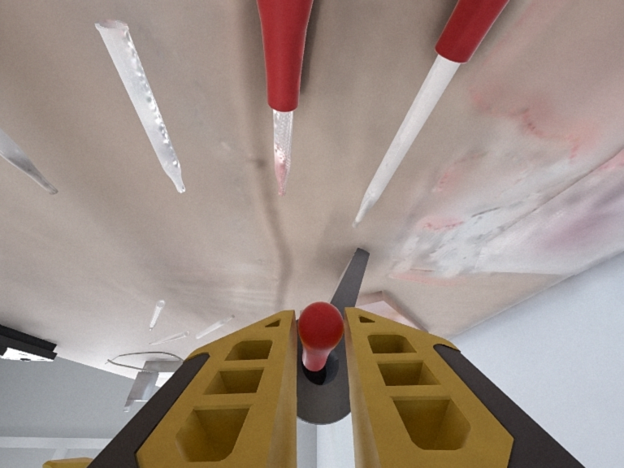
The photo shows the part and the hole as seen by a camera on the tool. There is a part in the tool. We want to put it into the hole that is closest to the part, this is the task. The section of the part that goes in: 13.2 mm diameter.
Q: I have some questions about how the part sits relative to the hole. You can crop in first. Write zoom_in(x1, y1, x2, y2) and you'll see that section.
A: zoom_in(270, 300, 370, 400)
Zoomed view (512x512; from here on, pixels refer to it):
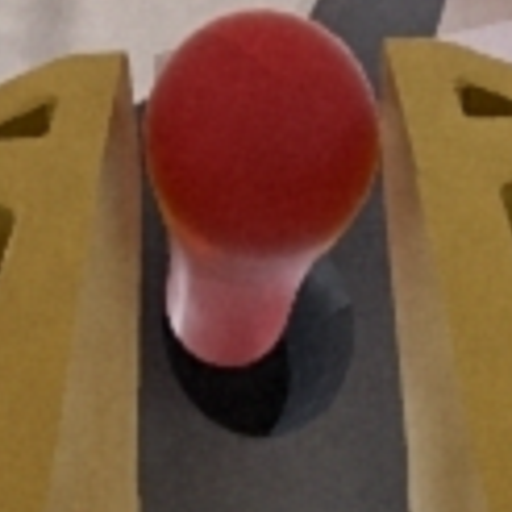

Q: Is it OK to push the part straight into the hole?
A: Not yet. Tilt the part's back end 7° to the right and 7° toward the bottom of the picture, pivoting on its leading end. Move the part 3.9 mm to the right. Then slide it straight in.

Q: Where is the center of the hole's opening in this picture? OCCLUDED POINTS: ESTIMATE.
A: [259, 322]

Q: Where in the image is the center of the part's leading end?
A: [227, 300]

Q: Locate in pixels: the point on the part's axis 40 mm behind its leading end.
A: [271, 82]

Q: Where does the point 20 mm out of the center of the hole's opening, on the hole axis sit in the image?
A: [315, 273]

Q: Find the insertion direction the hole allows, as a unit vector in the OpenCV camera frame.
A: [-0.19, 0.61, 0.77]

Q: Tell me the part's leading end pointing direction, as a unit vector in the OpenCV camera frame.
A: [-0.06, 0.71, 0.70]

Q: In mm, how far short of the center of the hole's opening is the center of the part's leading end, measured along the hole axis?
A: 5.0 mm
